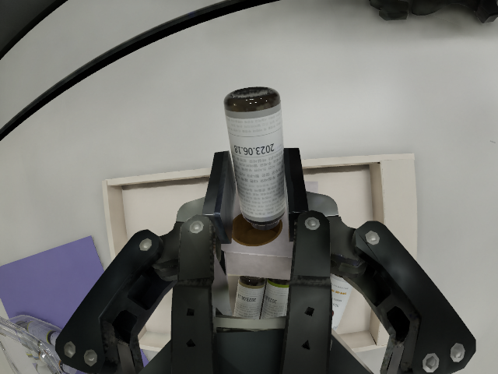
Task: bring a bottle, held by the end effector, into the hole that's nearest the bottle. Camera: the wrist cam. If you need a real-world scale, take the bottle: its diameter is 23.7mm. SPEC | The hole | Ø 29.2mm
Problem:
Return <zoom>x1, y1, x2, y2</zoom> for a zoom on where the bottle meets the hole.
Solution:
<zoom>100, 50, 410, 360</zoom>
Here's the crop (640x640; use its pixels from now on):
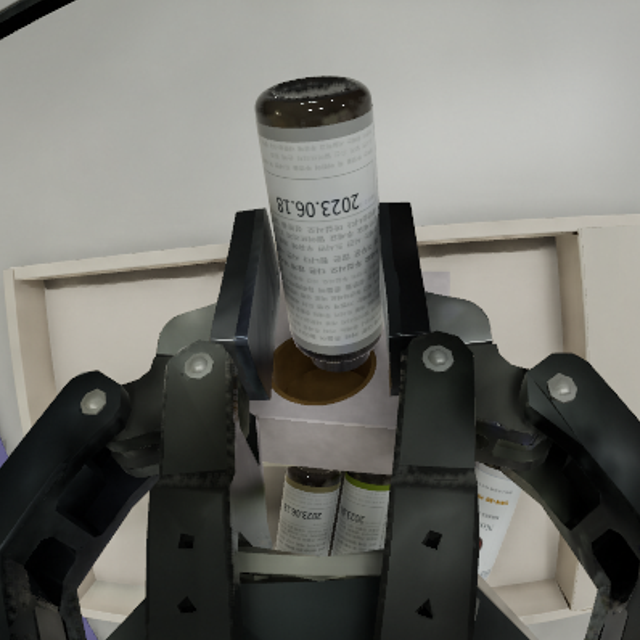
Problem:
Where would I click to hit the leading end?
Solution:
[339, 350]
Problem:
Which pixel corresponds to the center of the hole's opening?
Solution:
[321, 364]
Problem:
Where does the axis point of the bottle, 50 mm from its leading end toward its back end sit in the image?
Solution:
[320, 173]
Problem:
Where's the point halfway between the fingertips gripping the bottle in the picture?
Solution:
[329, 236]
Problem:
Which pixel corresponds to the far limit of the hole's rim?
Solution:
[317, 332]
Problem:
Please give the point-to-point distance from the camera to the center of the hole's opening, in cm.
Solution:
15.5 cm
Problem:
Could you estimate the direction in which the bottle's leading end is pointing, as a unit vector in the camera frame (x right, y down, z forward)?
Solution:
[0.11, 0.82, 0.57]
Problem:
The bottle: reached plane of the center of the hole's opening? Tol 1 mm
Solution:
no
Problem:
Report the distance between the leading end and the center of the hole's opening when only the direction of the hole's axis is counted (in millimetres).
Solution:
12 mm
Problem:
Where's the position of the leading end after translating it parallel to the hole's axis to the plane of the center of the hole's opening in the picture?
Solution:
[343, 382]
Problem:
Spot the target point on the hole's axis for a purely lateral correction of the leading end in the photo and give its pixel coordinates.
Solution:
[315, 332]
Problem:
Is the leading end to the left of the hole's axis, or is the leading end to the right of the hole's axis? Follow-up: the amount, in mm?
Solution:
right, 6 mm
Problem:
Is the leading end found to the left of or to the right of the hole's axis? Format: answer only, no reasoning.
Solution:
right
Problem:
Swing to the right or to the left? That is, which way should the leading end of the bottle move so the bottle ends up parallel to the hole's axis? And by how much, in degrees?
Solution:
right, 1°
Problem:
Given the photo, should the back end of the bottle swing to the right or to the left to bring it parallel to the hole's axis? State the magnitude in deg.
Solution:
left, 1°
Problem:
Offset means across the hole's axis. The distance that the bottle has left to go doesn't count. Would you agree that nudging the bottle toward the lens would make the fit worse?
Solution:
Yes
